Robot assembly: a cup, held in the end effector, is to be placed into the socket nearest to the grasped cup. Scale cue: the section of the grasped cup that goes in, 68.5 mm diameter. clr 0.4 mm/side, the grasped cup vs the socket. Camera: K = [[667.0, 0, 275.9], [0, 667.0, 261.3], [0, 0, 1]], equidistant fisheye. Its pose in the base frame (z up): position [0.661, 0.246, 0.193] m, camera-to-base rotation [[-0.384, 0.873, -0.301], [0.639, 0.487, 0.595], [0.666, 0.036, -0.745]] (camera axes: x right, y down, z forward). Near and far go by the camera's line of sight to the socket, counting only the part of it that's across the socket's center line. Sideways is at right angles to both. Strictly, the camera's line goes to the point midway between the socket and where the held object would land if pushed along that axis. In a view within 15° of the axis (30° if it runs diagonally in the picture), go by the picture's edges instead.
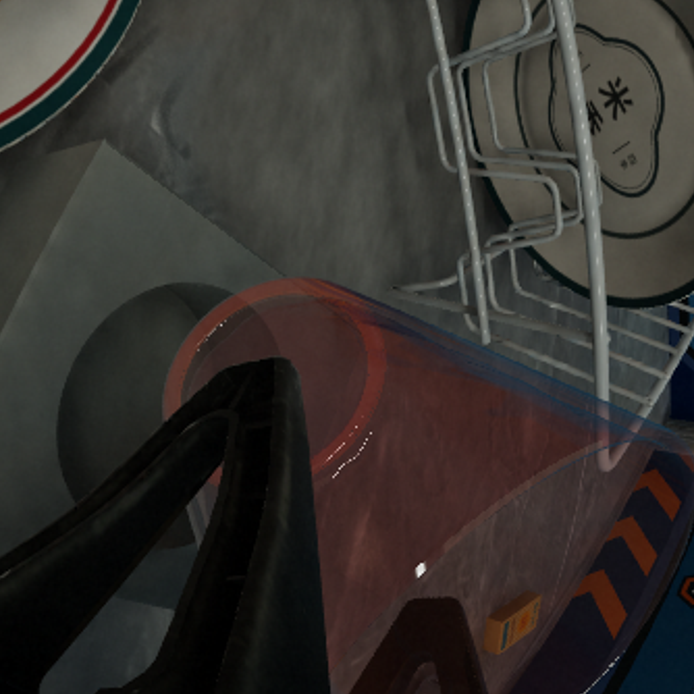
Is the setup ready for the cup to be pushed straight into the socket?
No. Swing the cup's back end 21° toward the top of the picture and 11° away from the viewer, pivoting on its leading end. Shift the cup 14.8 mm toward the bottom of the picture and 15.4 mm toward the viewer. Then guide it straight in.
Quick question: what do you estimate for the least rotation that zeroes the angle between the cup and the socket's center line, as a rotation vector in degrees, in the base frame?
[-7, -22, 0]
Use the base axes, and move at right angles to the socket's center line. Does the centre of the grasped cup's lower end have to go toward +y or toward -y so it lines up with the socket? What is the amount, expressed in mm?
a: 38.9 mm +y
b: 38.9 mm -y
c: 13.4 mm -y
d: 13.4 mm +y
c
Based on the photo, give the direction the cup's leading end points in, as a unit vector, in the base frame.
[-0.37, 0.13, -0.92]
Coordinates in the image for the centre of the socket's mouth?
(184, 420)
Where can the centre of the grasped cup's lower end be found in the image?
(278, 389)
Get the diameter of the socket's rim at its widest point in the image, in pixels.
273
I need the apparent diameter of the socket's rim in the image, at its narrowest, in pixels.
222
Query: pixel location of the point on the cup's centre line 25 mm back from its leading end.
(323, 440)
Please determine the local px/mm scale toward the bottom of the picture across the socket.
4.0
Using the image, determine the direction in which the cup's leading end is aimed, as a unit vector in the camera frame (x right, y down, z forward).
[-0.39, -0.30, 0.87]
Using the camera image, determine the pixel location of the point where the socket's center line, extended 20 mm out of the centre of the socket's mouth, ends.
(234, 440)
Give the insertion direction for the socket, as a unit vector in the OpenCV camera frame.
[-0.67, -0.04, 0.75]
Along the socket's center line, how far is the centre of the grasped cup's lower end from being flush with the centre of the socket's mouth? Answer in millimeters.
12.6 mm
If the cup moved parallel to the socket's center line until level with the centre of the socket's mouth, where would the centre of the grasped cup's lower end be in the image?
(247, 380)
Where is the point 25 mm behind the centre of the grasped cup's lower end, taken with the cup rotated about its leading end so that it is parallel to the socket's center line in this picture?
(353, 408)
